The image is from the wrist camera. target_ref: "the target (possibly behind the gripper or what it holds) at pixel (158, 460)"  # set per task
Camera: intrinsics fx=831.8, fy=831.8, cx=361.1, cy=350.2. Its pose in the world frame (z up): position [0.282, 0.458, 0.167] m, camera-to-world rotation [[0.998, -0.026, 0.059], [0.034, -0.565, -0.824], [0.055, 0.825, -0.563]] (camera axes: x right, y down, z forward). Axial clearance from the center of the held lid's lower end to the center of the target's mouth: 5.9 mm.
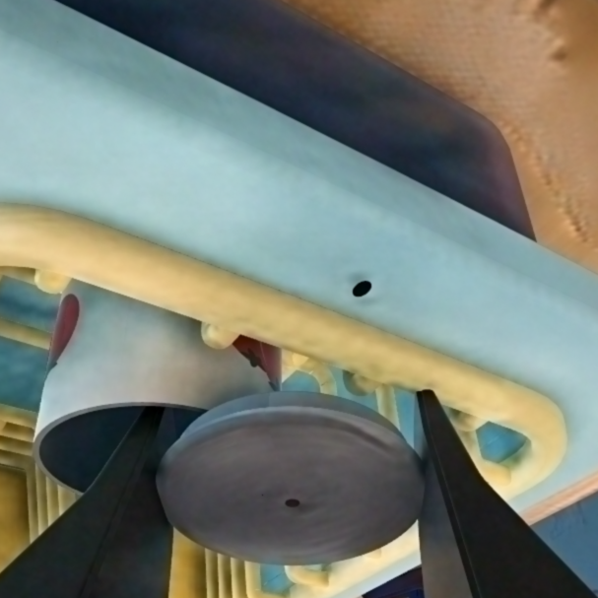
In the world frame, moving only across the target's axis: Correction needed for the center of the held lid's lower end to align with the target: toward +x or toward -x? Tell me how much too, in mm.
-x, 25.2 mm

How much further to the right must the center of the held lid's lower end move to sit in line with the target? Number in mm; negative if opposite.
-24.1

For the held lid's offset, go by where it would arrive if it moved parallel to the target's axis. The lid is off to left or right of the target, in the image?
Right

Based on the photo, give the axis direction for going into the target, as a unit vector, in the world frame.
[0.00, 0.00, -1.00]

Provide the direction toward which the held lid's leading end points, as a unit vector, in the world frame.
[0.03, -0.15, -0.99]

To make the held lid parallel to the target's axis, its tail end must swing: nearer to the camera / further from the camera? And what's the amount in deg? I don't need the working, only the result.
further, 8.3°

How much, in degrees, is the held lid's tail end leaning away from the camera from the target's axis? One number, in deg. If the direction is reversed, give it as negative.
-8.3

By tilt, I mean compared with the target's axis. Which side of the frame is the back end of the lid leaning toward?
Left

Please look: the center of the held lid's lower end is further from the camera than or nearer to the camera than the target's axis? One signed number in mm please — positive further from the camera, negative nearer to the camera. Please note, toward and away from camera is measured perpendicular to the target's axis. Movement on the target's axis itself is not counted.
-11.0

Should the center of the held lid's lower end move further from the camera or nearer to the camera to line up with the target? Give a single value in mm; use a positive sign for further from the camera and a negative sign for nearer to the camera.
+11.0

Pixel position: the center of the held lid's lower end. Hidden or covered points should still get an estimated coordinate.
[294, 465]

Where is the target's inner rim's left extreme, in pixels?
[39, 458]

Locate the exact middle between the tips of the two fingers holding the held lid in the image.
[301, 416]

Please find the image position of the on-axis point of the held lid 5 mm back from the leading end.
[293, 489]

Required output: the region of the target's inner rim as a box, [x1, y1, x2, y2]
[38, 402, 272, 507]

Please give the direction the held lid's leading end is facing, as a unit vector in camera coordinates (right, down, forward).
[-0.03, -0.73, 0.68]

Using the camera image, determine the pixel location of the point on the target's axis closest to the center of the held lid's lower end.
[156, 490]

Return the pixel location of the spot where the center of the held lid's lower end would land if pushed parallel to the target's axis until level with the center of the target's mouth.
[293, 435]
